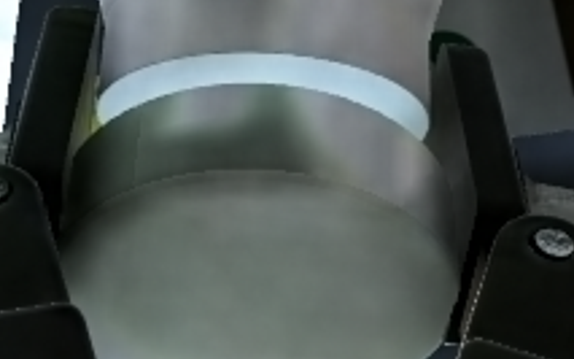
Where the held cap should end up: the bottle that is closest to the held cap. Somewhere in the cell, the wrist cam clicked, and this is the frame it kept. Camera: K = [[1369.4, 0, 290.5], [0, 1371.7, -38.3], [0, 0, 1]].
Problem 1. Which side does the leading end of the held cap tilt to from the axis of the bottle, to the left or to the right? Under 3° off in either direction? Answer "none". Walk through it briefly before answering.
Leading end at [256, 215]
10 mm back along its center line: [254, 282]
If it were straight, that would be at [252, 293]
The difference has a component of 0.6 px to the right
At about 8.19 px/mm, that's 0.6 / 8.19 = 0.1 mm
Its back end leans asin(0.1 / 10) = 1° that way, so its leading end points to the left
=> none
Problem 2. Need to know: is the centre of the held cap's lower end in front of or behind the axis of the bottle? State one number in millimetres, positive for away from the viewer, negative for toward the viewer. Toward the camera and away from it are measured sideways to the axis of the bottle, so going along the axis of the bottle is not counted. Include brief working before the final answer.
Leading end at [256, 215], bottle at [263, 123]
Gap along the axis ≈ 12.4 mm
Pushed straight on, it lands at [261, 123]
Its miss has a component of 0.6 px away from the viewer
Scale that way ≈ 2.91 px/mm
Offset = 0.6 / 2.91 = 0.2 mm
=> 0.2
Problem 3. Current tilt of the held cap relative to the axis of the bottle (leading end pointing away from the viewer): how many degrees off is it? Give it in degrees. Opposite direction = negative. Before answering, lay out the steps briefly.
If it were straight, the held cap would be seen about 72° from end-on
It's seen about 53° from end-on
Its back end leans 72 - 53 = 19° toward the viewer, so its leading end points away from the viewer
=> 19
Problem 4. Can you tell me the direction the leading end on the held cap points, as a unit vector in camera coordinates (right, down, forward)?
[0.01, -0.67, 0.74]
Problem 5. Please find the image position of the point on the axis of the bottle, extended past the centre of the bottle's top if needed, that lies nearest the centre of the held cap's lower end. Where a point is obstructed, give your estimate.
[258, 214]
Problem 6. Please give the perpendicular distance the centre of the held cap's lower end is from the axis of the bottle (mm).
0.3
